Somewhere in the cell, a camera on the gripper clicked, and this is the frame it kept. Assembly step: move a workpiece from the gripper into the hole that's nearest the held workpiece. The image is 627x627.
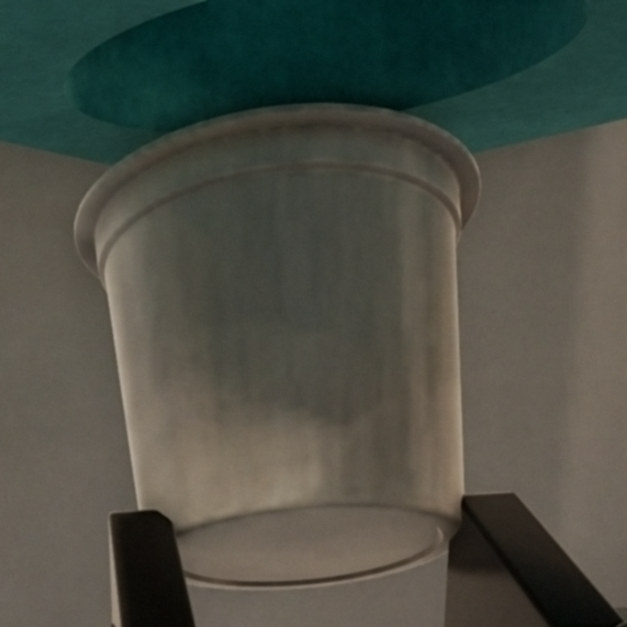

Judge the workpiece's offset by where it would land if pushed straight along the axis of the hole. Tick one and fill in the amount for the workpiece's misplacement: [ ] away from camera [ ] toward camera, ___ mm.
Away from camera, 28 mm

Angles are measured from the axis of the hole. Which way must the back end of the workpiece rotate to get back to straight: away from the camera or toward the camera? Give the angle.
Away from the camera, 18.3°

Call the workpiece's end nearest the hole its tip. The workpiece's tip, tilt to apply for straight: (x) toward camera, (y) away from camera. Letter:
x

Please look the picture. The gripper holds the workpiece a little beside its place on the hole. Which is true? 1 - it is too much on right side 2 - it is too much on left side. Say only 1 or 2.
2

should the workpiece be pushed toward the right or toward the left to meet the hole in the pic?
toward the right

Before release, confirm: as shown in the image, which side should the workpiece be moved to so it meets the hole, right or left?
Right
